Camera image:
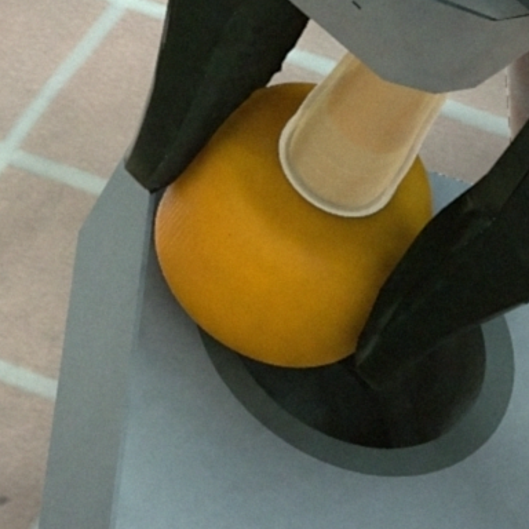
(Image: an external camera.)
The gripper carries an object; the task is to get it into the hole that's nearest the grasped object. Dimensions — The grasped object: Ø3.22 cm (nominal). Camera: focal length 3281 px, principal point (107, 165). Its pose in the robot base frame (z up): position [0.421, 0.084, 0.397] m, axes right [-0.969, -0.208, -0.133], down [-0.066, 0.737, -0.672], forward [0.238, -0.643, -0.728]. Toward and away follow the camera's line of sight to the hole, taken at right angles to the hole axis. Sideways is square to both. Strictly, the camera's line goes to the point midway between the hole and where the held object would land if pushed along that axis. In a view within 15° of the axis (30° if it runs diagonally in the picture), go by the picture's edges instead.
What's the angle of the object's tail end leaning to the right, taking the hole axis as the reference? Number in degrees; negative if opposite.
1.4
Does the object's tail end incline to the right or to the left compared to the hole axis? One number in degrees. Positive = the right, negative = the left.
1.4
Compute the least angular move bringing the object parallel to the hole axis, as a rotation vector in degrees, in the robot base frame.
[1, 1, 0]
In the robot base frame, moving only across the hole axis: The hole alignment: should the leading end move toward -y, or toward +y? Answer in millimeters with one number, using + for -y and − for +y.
-4
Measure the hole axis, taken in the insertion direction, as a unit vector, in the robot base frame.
[0.46, 0.00, -0.89]
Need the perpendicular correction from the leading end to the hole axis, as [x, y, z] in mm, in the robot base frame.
[-11.6, 3.9, -6.0]
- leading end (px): (270, 260)
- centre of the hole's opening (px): (355, 324)
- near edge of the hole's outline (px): (292, 416)
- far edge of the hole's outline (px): (414, 238)
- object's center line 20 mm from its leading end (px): (332, 175)
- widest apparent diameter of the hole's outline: 286 px
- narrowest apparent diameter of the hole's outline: 214 px
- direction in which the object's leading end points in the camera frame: [-0.35, 0.55, 0.76]
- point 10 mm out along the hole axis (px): (386, 282)
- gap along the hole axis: 1 mm
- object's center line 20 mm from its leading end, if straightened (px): (329, 172)
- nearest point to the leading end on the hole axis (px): (358, 320)
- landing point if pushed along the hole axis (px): (267, 264)
